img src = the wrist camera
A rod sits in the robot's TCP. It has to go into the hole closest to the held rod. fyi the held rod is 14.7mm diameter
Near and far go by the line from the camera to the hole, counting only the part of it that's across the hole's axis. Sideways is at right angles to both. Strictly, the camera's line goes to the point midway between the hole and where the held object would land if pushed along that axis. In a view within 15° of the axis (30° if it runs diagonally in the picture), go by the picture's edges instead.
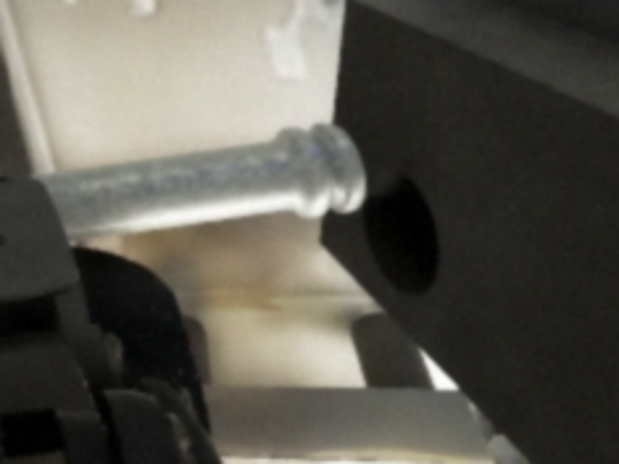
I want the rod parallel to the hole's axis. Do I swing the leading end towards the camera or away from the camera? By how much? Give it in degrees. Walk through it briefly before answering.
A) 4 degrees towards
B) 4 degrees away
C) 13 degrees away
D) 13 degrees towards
If it were straight, the rod would be seen about 60° from end-on
It's seen about 64° from end-on
Its back end leans 64 - 60 = 4° away from the camera, so its leading end points towards the camera
Answer: B

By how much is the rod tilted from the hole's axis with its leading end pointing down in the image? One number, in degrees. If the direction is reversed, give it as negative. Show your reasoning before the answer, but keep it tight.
Leading end at [343, 165]
30 mm back along its center line: [175, 190]
If it were straight, that would be at [176, 164]
The difference has a component of 25.7 px down in the image
At about 6.28 px/mm, that's 25.7 / 6.28 = 4.1 mm
Its back end leans asin(4.1 / 30) = 8° that way, so its leading end points up in the image
Answer: -8

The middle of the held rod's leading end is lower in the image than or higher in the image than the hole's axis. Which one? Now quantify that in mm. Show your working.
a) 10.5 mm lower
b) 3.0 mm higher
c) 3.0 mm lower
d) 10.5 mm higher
Leading end at [343, 165], hole at [398, 230]
Gap along the axis ≈ 9.1 mm
Pushed straight in, it lands at [392, 165]
Its miss has a component of 66.2 px up in the image
Scale that way ≈ 6.31 px/mm
Offset = 66.2 / 6.31 = 10.5 mm
Answer: d
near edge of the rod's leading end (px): [364, 164]
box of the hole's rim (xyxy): [363, 169, 439, 296]
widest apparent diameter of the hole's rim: 131 px
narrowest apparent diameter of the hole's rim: 69 px
